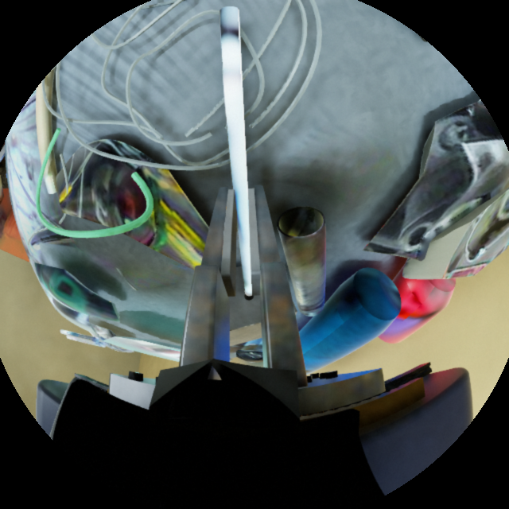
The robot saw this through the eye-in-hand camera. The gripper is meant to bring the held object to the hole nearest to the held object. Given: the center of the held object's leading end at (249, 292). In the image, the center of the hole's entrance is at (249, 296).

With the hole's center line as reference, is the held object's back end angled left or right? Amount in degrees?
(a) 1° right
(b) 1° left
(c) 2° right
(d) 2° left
d
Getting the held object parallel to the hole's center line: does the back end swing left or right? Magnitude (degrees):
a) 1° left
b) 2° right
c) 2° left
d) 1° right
b
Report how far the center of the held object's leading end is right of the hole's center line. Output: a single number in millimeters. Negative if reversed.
0.5
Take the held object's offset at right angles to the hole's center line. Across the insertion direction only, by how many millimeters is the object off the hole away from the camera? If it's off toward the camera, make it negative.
+3.2 mm
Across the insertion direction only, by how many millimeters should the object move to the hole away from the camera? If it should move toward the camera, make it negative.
-3.2 mm
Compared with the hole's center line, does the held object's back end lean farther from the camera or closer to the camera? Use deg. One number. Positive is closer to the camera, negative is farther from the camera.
0
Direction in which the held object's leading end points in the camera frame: [0.03, 0.68, 0.73]
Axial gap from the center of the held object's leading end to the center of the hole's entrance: 0.3 mm
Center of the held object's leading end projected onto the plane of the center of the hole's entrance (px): (249, 293)
